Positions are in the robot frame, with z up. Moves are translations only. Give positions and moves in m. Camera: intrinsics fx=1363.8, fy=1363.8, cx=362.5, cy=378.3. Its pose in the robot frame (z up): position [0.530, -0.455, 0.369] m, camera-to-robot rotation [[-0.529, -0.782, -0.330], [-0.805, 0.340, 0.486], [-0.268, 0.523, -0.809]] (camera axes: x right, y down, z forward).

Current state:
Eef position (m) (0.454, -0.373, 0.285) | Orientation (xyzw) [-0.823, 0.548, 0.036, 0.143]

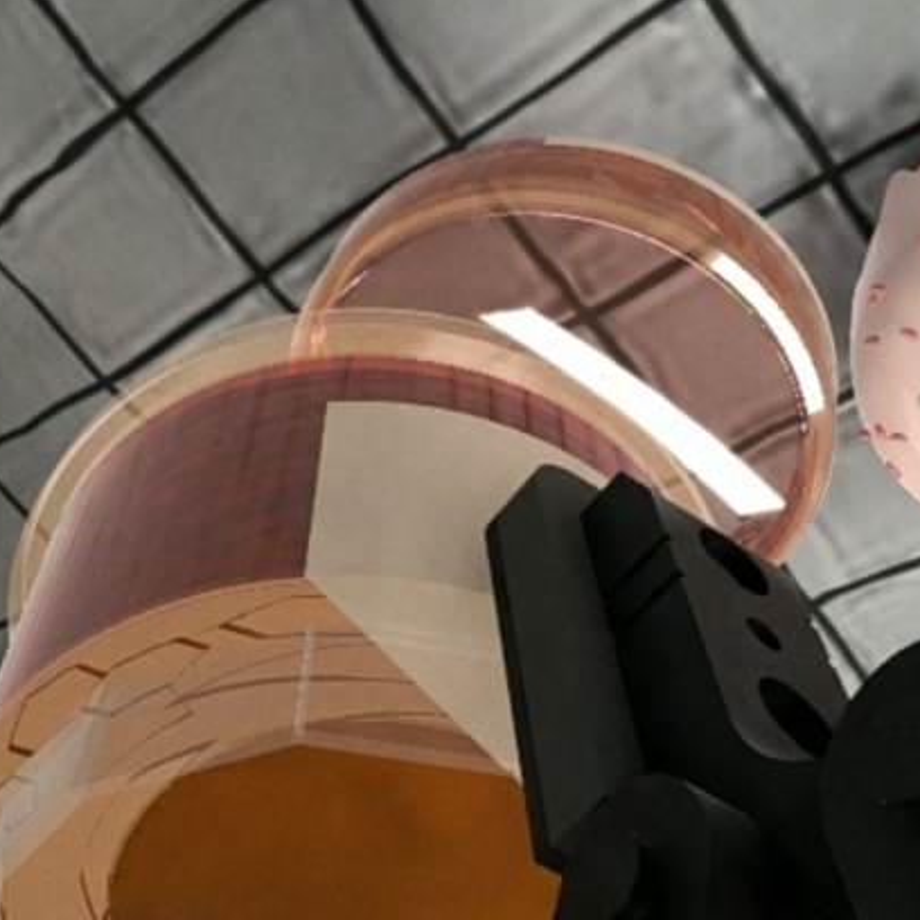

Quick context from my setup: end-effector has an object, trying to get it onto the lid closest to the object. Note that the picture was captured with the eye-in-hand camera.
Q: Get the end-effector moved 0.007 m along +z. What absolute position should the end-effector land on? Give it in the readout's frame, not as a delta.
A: (0.454, -0.373, 0.292)

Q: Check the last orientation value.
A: [-0.823, 0.548, 0.036, 0.143]

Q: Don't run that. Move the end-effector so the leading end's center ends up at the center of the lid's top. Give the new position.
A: (0.450, -0.388, 0.250)
